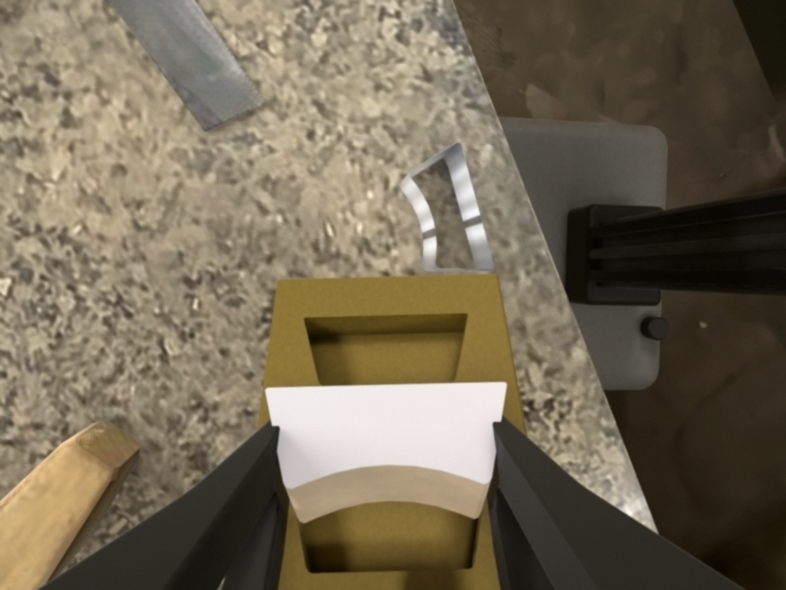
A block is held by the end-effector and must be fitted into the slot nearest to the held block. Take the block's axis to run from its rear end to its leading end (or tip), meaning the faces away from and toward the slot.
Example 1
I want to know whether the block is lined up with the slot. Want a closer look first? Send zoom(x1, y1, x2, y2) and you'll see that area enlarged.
zoom(190, 220, 560, 590)
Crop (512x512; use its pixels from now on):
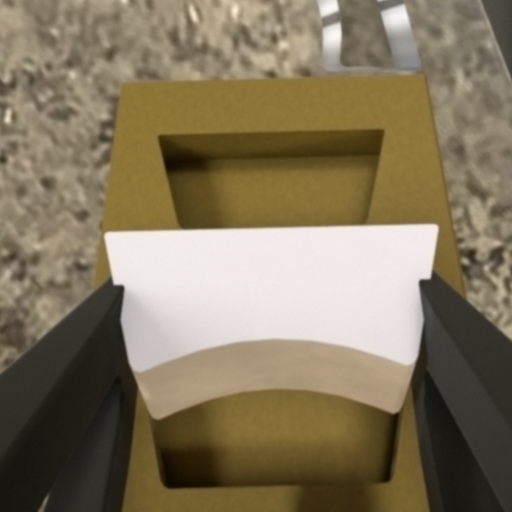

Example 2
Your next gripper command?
It's lined up and straight, so push it straight in.

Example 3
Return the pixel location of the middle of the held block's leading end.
(274, 348)

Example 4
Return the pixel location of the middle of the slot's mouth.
(276, 410)

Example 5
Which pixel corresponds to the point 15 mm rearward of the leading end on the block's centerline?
(273, 303)

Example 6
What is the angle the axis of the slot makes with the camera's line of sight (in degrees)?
17°

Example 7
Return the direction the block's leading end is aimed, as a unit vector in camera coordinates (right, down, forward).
[0.01, 0.65, 0.76]

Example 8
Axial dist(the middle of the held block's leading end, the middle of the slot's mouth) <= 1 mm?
no

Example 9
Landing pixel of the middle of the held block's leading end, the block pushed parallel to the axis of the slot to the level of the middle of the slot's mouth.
(278, 405)

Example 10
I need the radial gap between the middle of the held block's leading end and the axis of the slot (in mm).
0.9 mm
